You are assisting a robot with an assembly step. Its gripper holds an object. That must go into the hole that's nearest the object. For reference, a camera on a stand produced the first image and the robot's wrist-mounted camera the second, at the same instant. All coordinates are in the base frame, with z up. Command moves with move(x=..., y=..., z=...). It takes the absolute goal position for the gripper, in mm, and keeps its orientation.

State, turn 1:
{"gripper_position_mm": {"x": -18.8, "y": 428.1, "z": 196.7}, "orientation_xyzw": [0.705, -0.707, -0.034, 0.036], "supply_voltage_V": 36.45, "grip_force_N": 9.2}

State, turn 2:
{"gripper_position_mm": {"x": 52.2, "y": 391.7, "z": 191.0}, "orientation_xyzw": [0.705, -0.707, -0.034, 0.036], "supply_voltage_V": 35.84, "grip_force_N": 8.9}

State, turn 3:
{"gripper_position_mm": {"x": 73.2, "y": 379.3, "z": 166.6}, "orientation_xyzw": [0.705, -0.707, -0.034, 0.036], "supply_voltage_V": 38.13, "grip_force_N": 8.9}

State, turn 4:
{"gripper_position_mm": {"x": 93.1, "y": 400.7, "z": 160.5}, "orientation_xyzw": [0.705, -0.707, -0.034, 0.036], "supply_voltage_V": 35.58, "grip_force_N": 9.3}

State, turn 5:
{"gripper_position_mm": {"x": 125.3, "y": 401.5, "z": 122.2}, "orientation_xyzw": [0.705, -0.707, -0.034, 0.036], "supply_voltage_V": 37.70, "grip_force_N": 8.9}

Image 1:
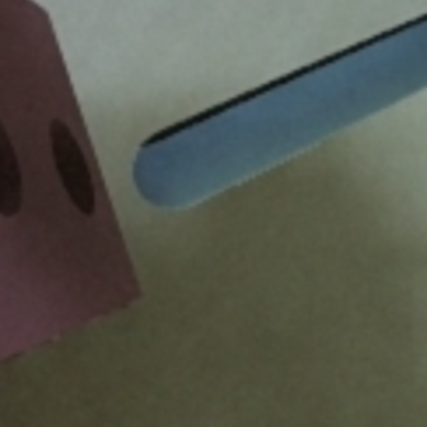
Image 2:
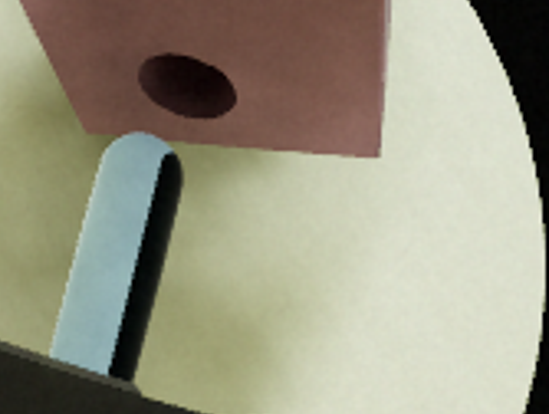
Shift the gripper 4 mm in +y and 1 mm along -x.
move(x=124.3, y=405.5, z=122.2)
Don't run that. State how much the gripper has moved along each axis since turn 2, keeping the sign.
{"x": 73.1, "y": 9.8, "z": -68.8}
